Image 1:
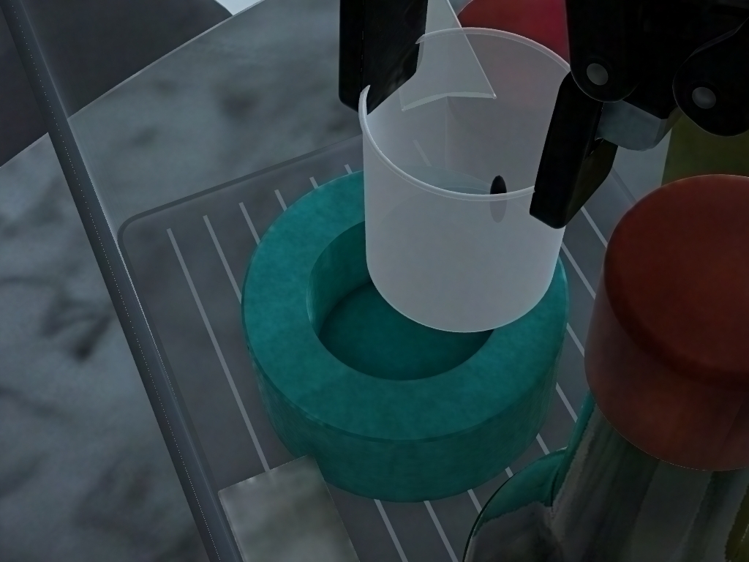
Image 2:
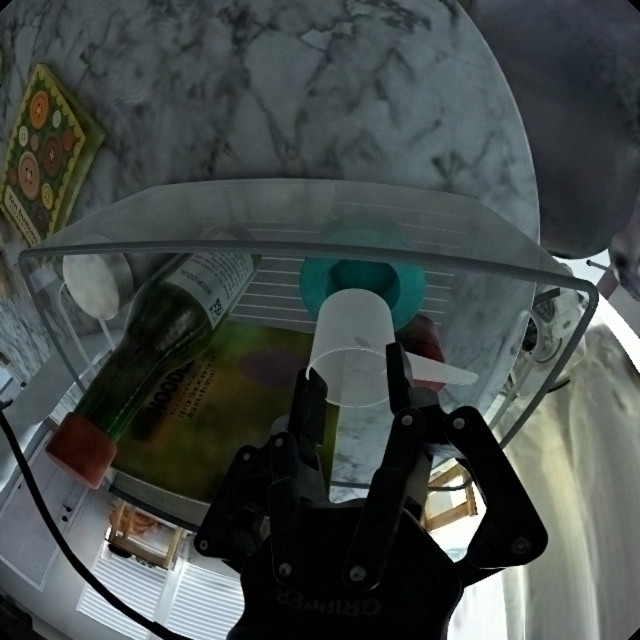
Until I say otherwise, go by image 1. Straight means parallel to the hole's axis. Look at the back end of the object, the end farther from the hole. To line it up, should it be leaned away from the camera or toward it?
Toward it

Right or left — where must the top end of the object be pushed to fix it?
It must be pushed to the left.

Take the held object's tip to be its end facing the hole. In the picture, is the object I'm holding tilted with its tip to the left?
Yes

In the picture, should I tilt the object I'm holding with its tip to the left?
No

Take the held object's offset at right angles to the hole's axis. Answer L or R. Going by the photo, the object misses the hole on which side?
R

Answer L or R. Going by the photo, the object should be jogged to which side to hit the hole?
L

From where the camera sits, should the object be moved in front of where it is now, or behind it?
in front

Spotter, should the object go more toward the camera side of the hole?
Yes

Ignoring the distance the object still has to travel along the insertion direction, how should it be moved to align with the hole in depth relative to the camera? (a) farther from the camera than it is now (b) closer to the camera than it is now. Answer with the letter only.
b
